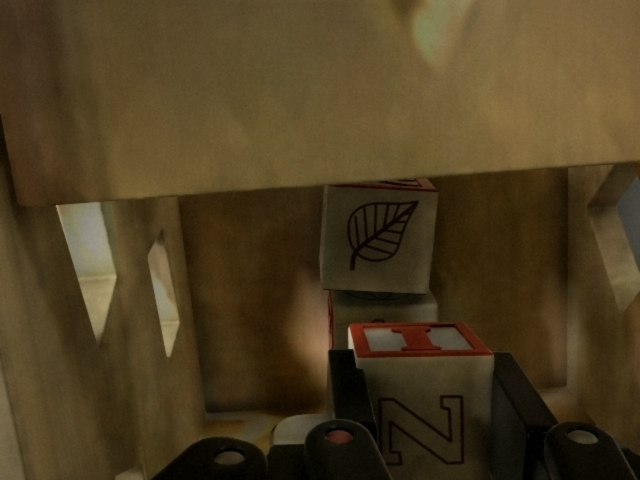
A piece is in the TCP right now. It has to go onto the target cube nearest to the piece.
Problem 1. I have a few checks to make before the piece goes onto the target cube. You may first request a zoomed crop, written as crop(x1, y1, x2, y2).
crop(290, 220, 550, 480)
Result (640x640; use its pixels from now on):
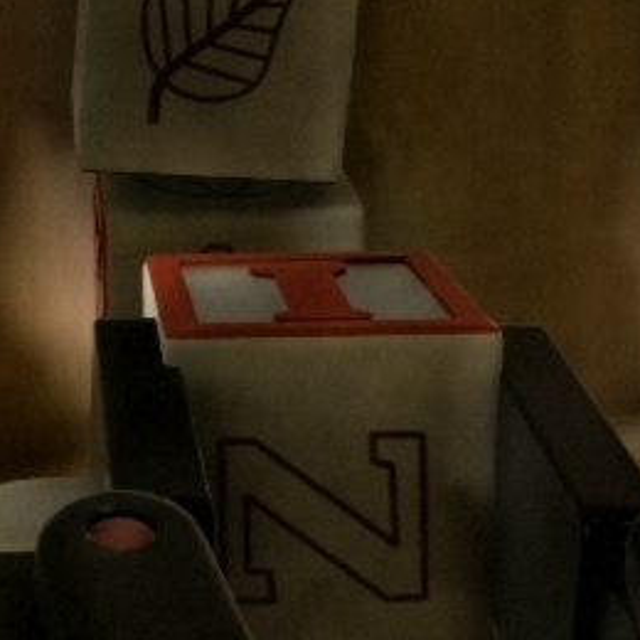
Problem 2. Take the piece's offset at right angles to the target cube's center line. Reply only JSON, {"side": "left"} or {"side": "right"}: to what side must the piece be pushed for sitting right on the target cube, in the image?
{"side": "left"}
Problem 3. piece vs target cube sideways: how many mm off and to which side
4 mm, right
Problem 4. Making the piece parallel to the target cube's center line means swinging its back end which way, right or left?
Left
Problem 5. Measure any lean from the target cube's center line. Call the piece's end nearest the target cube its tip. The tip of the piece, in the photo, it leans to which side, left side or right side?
left
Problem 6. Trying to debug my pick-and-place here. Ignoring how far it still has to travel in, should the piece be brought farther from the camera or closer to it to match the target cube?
Farther
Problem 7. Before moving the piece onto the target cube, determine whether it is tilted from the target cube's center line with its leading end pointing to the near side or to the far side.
Far side
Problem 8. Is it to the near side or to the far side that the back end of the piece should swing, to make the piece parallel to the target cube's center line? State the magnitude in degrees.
7° to the far side
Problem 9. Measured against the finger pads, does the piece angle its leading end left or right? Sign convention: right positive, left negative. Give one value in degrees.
0
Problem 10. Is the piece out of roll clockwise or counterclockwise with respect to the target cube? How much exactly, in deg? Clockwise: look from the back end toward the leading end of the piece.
1° clockwise
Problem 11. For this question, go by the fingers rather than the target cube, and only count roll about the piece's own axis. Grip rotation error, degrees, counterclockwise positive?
+2°
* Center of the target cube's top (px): [235, 332]
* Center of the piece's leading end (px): [286, 396]
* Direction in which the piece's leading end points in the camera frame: [-0.03, -0.13, 0.99]
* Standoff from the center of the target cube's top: 2.3 cm
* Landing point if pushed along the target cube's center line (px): [260, 309]
